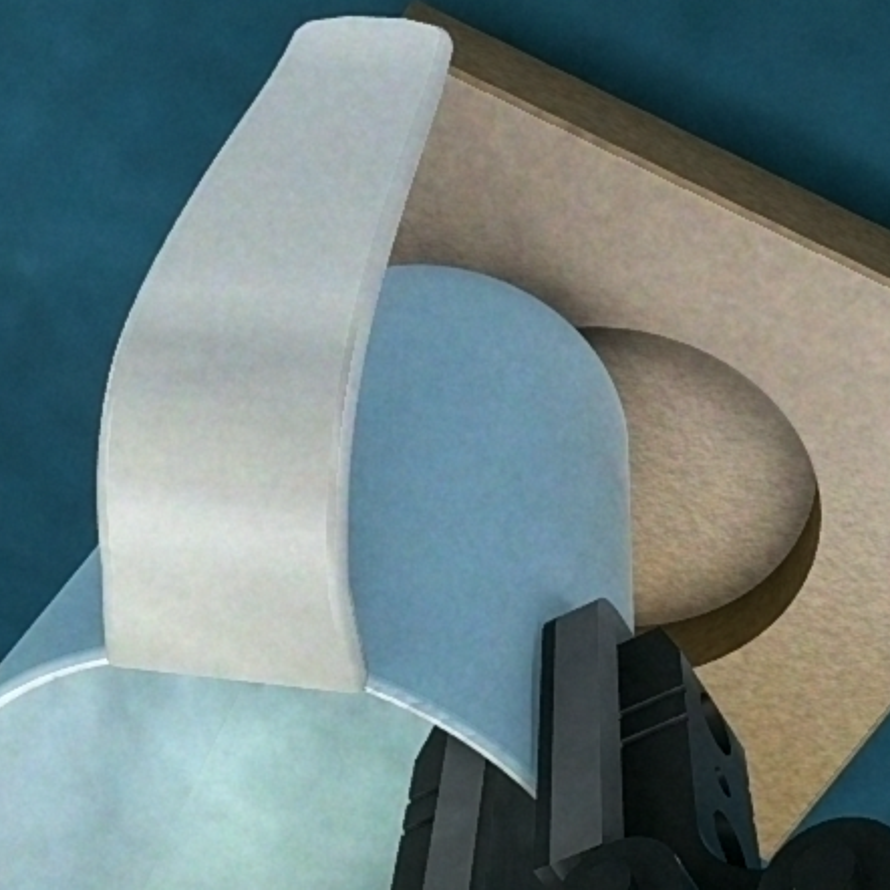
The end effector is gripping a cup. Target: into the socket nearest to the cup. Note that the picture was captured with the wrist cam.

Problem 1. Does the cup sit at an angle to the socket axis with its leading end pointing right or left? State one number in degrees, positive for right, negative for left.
0.2
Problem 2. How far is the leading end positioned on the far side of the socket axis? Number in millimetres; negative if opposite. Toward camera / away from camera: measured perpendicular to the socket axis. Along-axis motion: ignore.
-8.9
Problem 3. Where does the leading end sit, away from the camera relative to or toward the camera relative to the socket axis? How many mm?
8.9 mm toward
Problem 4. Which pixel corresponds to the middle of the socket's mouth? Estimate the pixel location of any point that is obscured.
(605, 512)
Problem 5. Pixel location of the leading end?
(437, 431)
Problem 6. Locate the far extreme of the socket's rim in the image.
(563, 670)
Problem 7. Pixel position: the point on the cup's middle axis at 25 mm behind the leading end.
(407, 518)
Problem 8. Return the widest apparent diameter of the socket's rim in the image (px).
424
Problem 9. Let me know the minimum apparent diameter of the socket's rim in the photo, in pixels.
346
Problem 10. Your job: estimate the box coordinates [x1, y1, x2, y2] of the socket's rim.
[399, 326, 821, 677]
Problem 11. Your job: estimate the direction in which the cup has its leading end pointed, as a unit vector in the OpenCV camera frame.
[0.16, -0.41, 0.90]
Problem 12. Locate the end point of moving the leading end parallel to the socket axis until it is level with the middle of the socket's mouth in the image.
(439, 427)
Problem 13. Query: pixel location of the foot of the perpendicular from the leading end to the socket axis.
(604, 517)
